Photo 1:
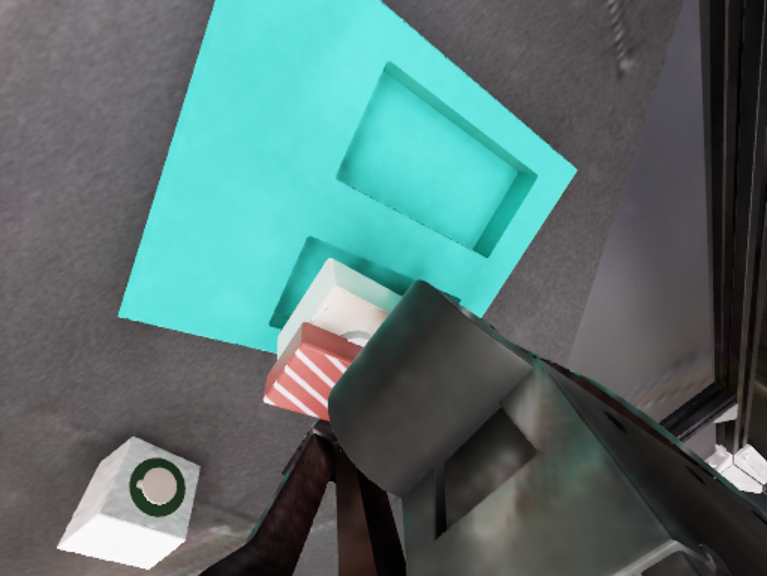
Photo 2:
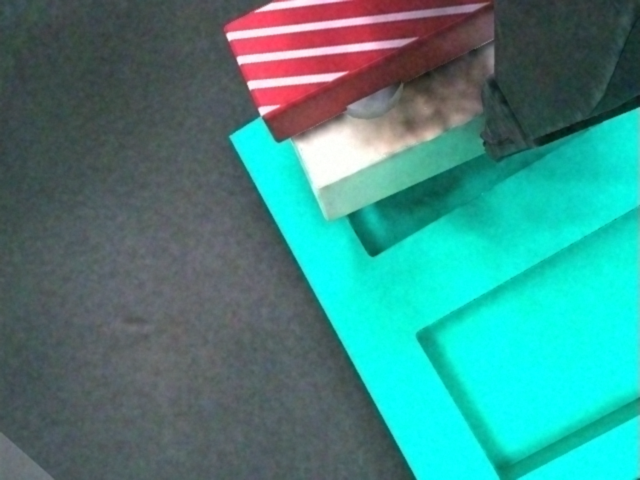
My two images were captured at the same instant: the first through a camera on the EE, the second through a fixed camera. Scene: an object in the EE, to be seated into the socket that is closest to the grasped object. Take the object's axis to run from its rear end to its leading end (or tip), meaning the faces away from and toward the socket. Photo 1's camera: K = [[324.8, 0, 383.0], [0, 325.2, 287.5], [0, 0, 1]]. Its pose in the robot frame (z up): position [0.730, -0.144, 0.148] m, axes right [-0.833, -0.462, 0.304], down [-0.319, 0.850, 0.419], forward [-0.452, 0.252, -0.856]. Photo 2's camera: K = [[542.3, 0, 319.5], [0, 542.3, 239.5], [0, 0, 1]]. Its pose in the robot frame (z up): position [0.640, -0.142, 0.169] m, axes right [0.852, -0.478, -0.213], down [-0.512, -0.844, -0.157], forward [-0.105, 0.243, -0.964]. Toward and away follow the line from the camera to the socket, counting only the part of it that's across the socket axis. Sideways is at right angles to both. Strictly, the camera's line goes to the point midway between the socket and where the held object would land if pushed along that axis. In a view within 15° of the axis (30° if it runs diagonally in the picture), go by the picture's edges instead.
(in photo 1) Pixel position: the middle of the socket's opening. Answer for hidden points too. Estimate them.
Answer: (373, 311)

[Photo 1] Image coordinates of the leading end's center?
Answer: (385, 335)

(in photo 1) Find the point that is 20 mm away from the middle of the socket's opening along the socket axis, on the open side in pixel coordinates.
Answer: (389, 338)

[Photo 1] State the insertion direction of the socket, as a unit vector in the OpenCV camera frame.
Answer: [-0.30, -0.42, 0.86]

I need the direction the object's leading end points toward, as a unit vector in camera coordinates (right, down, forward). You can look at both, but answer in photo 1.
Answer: [-0.19, -0.48, 0.86]

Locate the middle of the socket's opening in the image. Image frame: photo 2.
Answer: (459, 118)

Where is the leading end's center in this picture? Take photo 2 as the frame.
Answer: (441, 95)

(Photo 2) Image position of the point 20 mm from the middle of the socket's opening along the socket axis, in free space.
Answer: (462, 83)

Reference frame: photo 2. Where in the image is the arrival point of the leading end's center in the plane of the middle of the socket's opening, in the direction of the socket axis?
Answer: (441, 115)

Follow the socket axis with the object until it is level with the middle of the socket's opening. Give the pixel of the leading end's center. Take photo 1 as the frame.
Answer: (376, 319)

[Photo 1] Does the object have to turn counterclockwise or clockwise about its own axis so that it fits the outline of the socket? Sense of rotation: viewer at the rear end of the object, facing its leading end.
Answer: counterclockwise

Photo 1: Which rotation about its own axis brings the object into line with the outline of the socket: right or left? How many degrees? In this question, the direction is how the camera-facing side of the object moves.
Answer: 5.7 deg left

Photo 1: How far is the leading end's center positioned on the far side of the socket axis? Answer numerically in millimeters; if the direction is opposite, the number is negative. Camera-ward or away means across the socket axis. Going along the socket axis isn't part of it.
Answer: 4.4

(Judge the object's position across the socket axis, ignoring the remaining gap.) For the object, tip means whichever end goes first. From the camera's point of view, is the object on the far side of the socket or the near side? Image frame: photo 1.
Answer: The far side

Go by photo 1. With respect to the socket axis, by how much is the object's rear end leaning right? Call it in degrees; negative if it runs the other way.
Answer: -7.4
